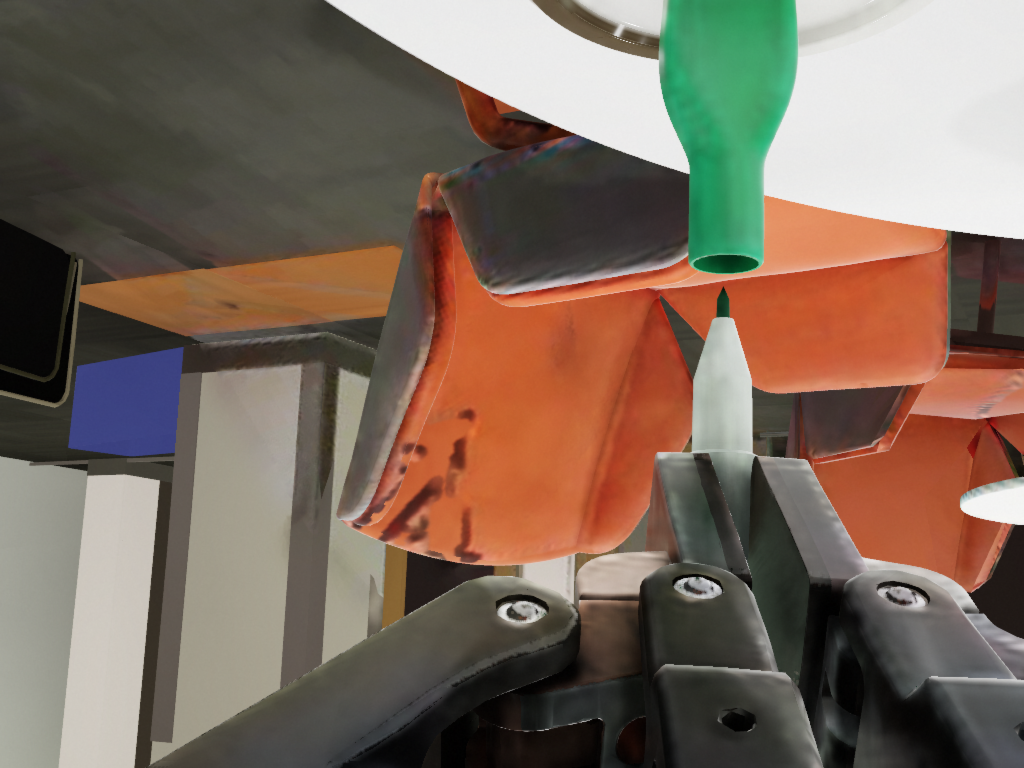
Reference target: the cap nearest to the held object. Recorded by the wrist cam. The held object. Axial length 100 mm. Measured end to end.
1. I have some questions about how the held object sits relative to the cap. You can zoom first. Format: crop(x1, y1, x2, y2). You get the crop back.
crop(560, 160, 870, 470)
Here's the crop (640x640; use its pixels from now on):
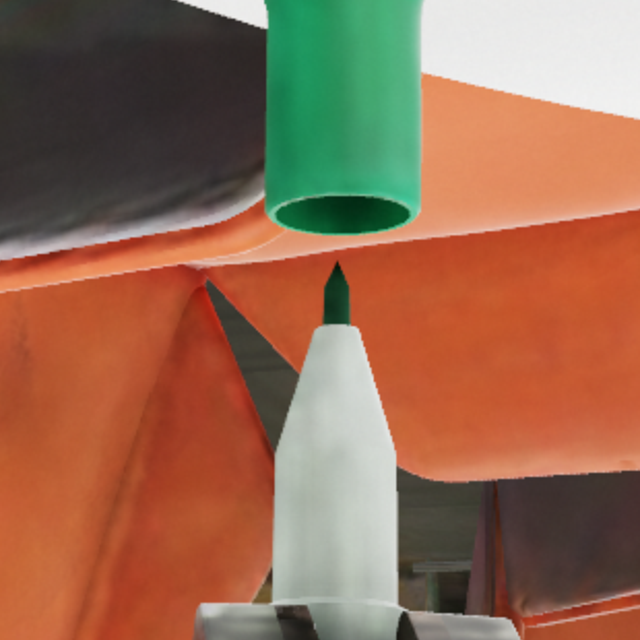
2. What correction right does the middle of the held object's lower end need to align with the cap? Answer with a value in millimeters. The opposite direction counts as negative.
0.3
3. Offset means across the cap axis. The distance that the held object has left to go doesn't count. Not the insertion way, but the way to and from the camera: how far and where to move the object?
1.8 mm closer to the camera
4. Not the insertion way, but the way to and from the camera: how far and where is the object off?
1.8 mm too far from the camera
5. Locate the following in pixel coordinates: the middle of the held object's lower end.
(337, 259)
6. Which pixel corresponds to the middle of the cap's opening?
(342, 215)
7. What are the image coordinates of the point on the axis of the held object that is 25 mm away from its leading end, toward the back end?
(334, 612)
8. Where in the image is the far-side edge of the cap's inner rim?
(342, 234)
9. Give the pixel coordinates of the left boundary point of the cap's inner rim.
(274, 215)
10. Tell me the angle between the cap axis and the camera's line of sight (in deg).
73°
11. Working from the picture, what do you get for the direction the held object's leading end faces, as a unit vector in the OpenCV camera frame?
[0.04, -0.98, 0.18]
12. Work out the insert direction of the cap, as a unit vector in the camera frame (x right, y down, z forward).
[0.04, -0.98, 0.19]
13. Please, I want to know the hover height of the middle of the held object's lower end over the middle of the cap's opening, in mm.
2.7 mm
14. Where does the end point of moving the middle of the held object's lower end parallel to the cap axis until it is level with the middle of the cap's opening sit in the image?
(337, 222)
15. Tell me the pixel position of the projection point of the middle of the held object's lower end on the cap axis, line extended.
(342, 252)
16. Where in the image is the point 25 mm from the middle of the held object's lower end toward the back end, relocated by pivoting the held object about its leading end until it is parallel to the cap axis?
(334, 611)
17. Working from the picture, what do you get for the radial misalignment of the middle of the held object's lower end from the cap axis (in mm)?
1.9 mm
